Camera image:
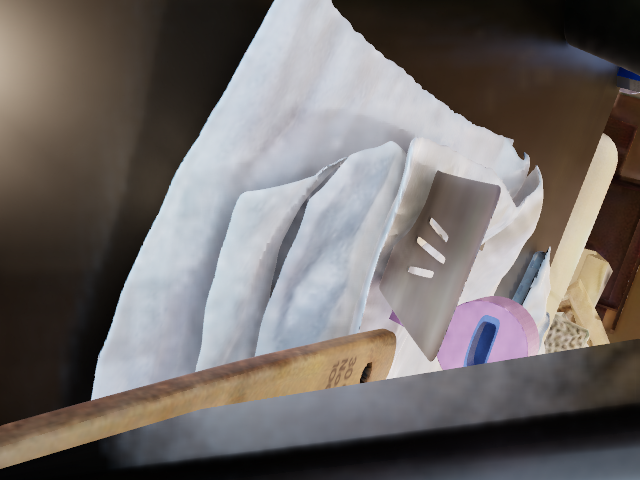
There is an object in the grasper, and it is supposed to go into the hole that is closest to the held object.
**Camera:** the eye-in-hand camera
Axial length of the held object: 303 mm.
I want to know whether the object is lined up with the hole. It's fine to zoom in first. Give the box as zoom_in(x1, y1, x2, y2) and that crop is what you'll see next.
zoom_in(230, 130, 530, 430)
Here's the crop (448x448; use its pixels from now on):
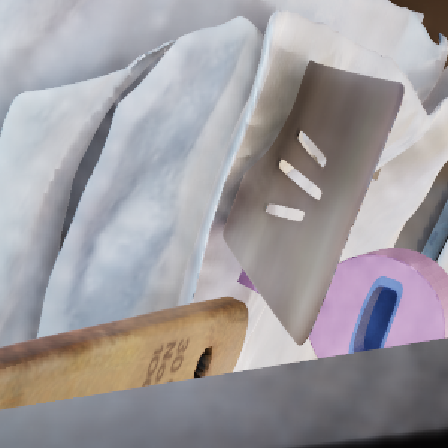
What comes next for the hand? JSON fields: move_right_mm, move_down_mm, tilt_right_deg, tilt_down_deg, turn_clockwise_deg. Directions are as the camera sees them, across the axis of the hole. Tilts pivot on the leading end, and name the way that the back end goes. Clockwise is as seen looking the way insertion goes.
{"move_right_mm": 7.0, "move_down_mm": 7.8, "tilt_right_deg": 2, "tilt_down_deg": 1, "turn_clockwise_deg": 0}
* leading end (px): (227, 345)
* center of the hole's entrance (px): (373, 324)
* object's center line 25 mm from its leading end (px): (178, 362)
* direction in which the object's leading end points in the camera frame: [0.44, 0.01, 0.90]
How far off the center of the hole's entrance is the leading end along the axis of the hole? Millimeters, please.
Unclear when looking along the axis: probably 95 to 129 mm. A look from the side would settle it.
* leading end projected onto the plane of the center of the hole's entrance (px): (349, 295)
